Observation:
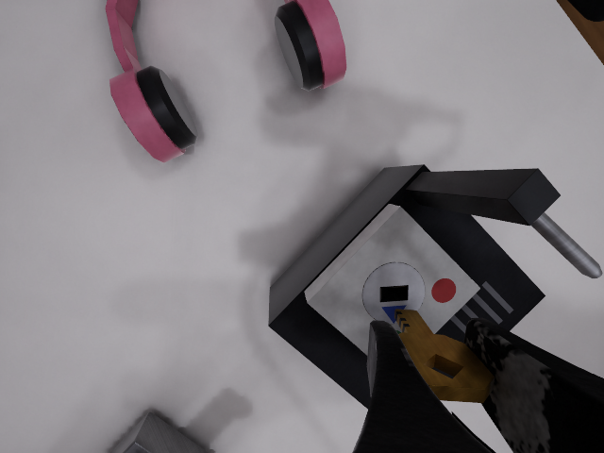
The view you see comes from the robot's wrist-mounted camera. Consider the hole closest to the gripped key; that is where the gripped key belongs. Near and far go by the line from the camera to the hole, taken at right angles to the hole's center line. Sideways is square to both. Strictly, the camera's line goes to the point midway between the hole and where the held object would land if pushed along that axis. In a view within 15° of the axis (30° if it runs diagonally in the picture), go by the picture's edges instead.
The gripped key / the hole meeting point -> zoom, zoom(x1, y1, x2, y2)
zoom(360, 260, 470, 370)
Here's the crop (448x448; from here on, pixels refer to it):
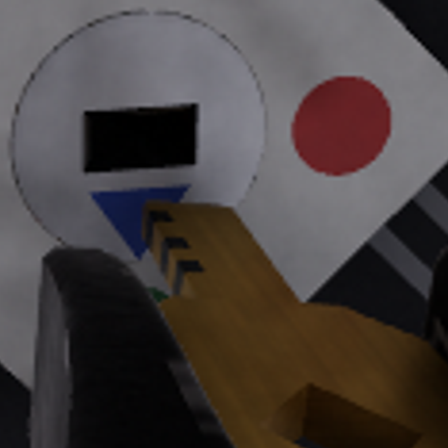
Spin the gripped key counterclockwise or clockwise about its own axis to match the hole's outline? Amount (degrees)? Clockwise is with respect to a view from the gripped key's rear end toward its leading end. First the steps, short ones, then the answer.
Across its leading end, its midline runs from (139, 207) to (219, 211)
Matched to the hole, that would run from (139, 210) to (219, 208)
So it's rolled about 5° clockwise
Answer: Counterclockwise, 5°
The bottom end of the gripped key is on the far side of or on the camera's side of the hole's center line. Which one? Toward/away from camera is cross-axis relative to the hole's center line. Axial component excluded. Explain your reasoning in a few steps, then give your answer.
Leading end at (179, 209), hole at (140, 138)
Gap along the axis ≈ 1.6 mm
Pushed straight in, it lands at (173, 203)
Its miss has a component of 70.0 px away from the camera
Scale that way ≈ 8.06 px/mm
Offset = 70.0 / 8.06 = 8.7 mm
Answer: Far side
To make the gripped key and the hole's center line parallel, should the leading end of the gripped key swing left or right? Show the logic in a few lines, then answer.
Leading end at (179, 209)
30 mm back along its center line: (273, 358)
If it were straight, that would be at (316, 350)
The difference has a component of 35.9 px left
At about 11.11 px/mm, that's 35.9 / 11.11 = 3.2 mm
Its rear end leans asin(3.2 / 30) = 6° that way, so its leading end points right
Answer: Left
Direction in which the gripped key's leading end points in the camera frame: [0.04, -0.18, 0.98]
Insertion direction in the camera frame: [-0.09, -0.16, 0.98]
